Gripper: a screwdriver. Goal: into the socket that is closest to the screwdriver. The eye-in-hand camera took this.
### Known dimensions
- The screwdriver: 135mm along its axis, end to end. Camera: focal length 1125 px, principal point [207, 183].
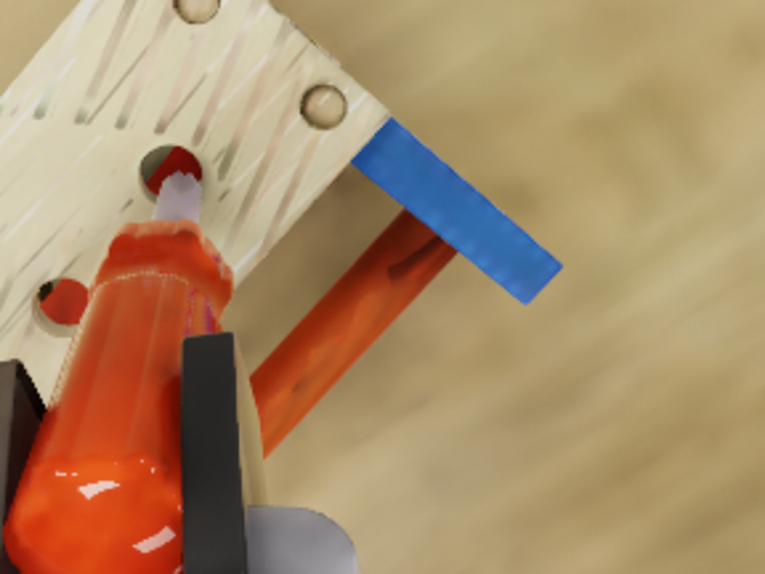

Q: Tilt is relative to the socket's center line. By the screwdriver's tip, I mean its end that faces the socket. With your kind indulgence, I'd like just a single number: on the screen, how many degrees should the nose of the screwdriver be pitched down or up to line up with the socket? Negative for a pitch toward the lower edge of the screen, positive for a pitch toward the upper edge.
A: -8°
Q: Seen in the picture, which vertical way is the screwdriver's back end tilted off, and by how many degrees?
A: Down, 8°
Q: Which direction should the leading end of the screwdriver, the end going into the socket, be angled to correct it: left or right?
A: left
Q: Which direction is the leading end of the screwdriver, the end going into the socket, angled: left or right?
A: right
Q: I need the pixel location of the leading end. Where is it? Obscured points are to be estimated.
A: [183, 180]
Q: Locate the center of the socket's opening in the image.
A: [170, 176]
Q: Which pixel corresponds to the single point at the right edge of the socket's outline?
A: [202, 176]
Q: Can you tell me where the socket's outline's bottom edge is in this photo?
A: [170, 207]
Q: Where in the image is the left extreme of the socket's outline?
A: [137, 176]
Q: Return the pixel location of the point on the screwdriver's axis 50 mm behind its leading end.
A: [166, 266]
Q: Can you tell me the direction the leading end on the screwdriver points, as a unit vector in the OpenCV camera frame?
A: [0.04, -0.32, 0.94]
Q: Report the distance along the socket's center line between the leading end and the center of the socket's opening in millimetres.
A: Can't tell exactly from nearly end-on: about 0 to 20 mm. A side view would help.
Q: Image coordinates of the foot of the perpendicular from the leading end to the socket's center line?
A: [169, 178]
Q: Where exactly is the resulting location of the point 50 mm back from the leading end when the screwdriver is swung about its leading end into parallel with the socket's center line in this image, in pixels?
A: [176, 231]
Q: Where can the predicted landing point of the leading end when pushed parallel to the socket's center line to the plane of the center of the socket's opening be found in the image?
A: [183, 178]
